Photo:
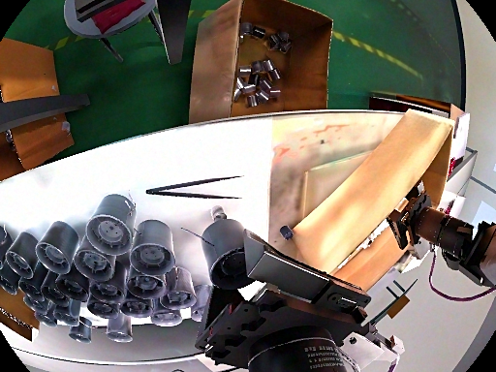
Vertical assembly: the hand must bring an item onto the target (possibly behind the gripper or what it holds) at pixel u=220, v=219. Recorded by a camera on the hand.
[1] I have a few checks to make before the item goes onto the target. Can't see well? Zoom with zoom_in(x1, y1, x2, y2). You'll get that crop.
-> zoom_in(170, 200, 270, 300)
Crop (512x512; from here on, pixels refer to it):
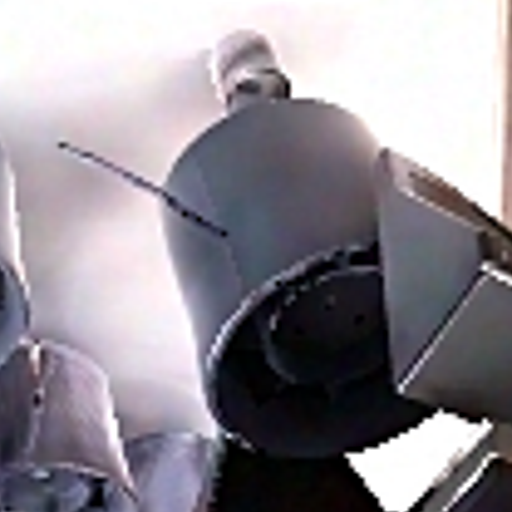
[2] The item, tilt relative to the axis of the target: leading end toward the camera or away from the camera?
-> Away
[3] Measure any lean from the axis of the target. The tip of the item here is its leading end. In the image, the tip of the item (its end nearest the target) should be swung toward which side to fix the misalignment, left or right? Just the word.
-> right
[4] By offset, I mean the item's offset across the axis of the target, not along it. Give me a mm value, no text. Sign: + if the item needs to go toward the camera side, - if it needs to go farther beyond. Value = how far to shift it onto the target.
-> -3
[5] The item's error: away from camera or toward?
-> Toward the camera.
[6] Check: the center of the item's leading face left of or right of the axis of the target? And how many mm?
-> Left, 5 mm
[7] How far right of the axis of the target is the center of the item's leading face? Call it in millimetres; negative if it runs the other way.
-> -5
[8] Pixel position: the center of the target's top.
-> (258, 99)
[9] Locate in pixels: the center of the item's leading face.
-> (277, 200)
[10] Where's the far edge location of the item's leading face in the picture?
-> (310, 279)
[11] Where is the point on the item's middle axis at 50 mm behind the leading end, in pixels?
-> (359, 359)
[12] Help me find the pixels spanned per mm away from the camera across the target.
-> 3.2
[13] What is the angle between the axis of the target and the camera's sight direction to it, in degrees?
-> 37.3°
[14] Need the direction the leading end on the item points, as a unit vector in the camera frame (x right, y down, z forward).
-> [-0.38, -0.36, 0.85]
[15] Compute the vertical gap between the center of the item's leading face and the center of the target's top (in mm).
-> 40 mm
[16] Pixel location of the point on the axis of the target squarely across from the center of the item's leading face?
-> (300, 201)
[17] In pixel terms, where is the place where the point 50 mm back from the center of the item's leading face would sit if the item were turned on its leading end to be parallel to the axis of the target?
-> (346, 373)
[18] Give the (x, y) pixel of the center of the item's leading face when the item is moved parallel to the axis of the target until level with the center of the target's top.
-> (238, 97)
